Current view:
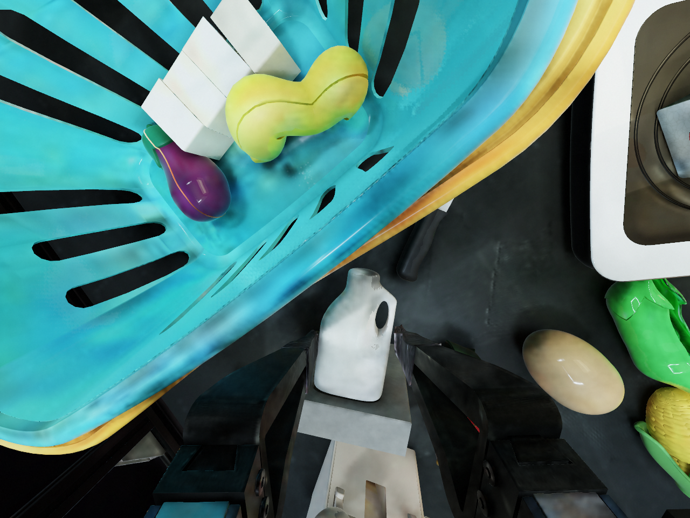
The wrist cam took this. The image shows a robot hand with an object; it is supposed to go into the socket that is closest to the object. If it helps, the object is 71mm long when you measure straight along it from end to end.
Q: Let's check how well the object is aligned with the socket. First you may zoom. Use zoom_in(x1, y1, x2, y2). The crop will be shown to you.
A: zoom_in(250, 230, 460, 440)
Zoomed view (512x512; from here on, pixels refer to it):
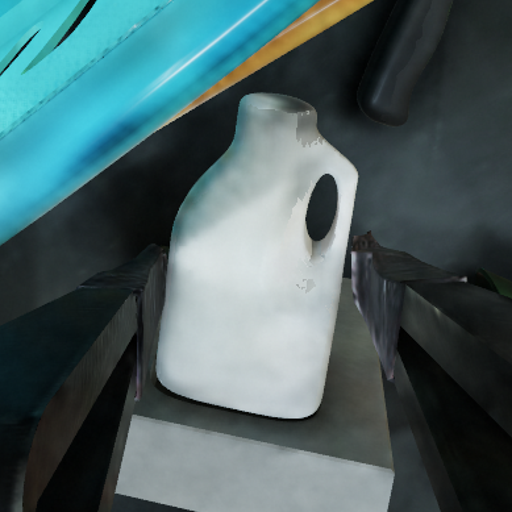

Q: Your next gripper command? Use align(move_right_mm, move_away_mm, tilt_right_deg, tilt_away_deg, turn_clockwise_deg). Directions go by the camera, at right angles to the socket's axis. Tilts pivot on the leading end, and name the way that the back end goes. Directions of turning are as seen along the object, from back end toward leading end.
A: align(-0.5, 3.6, -1, -3, 0)

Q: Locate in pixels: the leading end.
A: [239, 372]

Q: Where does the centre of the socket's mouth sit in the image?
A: [238, 366]

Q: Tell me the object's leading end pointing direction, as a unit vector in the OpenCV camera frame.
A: [-0.13, 0.98, 0.18]

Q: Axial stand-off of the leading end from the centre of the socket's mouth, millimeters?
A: 1.2 mm

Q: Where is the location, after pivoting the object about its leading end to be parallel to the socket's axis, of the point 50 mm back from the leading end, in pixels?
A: [263, 190]
